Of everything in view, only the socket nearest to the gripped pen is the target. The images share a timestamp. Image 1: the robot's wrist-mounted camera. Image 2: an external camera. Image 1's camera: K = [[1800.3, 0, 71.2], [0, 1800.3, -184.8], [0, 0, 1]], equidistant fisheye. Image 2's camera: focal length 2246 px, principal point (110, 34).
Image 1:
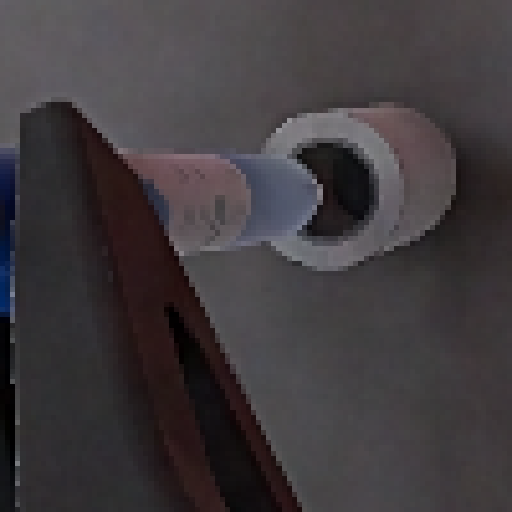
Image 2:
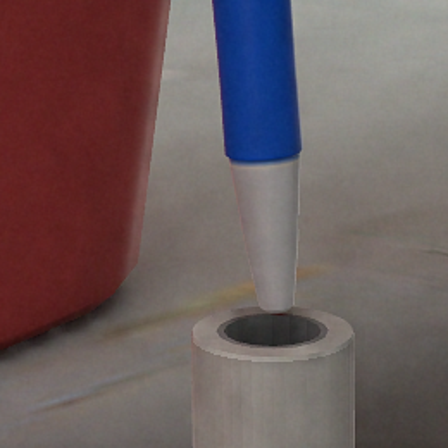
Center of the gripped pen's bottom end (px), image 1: (306, 193)
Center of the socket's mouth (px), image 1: (326, 190)
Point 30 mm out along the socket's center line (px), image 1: (265, 206)
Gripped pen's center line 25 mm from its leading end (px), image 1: (270, 197)
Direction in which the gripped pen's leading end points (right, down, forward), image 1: [0.30, 0.19, 0.94]
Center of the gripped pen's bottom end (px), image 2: (277, 311)
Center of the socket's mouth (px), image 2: (272, 330)
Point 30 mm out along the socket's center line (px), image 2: (270, 110)
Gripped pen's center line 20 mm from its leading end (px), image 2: (265, 162)
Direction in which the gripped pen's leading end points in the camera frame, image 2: [0.09, 0.99, 0.11]
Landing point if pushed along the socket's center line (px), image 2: (277, 335)
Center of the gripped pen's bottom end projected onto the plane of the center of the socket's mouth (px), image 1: (312, 192)

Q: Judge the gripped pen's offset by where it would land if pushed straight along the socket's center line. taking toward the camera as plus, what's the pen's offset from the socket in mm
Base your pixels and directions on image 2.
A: +1.9 mm

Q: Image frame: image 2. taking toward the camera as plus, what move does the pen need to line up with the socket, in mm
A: -1.9 mm

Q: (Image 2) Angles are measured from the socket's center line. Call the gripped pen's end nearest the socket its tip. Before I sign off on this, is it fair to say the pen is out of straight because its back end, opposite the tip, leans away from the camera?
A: Yes

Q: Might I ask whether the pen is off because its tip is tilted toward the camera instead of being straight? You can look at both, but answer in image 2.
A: Yes

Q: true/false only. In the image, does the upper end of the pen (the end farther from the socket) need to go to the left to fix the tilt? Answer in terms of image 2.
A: false

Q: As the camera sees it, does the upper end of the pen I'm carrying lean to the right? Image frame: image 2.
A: No
